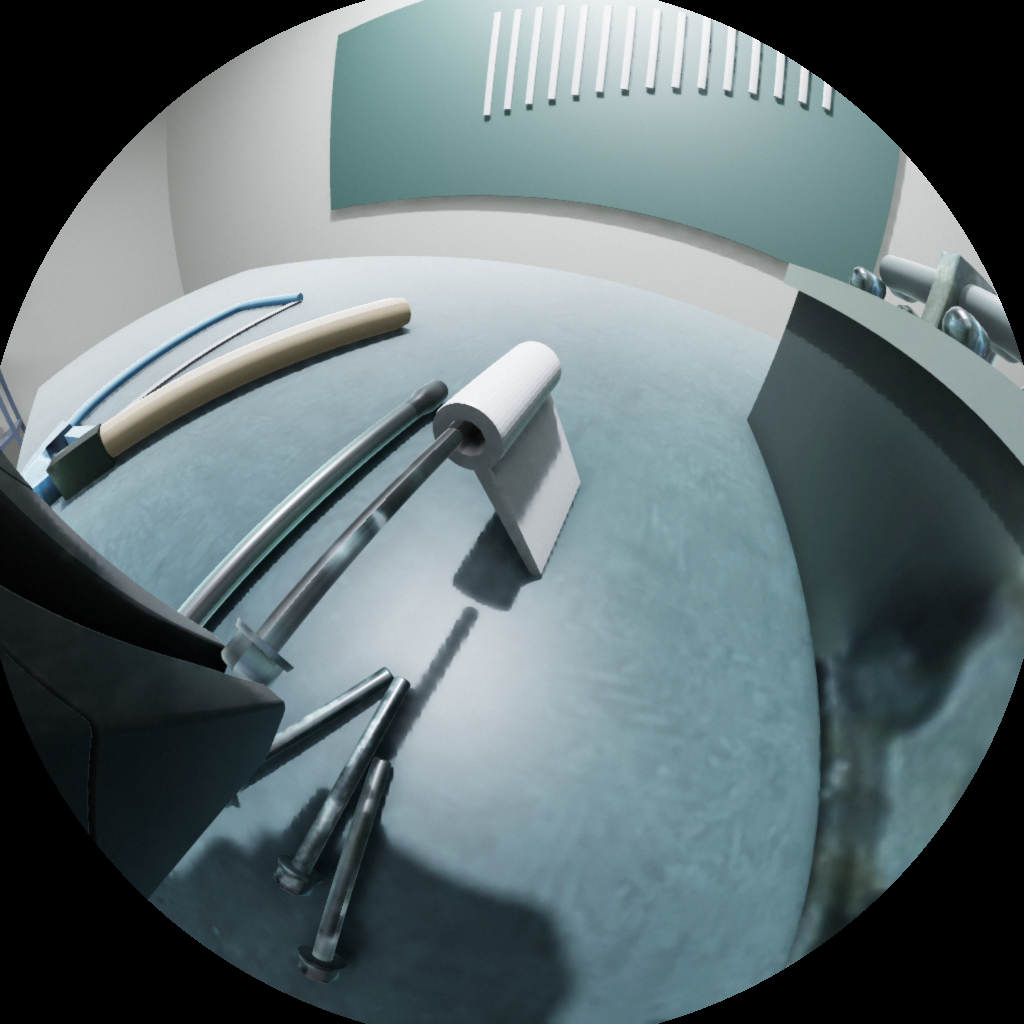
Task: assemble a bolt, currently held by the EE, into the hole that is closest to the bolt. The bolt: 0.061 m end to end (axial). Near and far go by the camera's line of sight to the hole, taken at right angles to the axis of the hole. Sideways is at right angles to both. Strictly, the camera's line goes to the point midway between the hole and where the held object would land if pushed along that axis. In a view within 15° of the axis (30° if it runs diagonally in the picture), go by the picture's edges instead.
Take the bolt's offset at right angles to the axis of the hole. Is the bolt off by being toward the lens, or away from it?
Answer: Toward the lens, 2 mm.
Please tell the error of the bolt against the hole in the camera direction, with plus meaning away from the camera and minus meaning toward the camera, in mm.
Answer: -2 mm
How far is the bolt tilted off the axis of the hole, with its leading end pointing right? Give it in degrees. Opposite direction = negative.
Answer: 1
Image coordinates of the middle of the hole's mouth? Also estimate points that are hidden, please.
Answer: (466, 438)
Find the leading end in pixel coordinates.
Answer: (455, 435)
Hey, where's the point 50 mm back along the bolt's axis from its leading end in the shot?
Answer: (284, 621)
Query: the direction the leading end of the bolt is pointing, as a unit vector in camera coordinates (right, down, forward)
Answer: [0.41, -0.64, 0.65]
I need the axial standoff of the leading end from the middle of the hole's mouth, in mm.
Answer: 4 mm
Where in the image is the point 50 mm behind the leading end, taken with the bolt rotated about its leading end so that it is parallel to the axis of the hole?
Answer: (290, 626)
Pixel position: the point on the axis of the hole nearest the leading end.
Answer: (457, 447)
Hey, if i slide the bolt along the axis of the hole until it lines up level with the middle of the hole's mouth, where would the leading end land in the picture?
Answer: (464, 426)
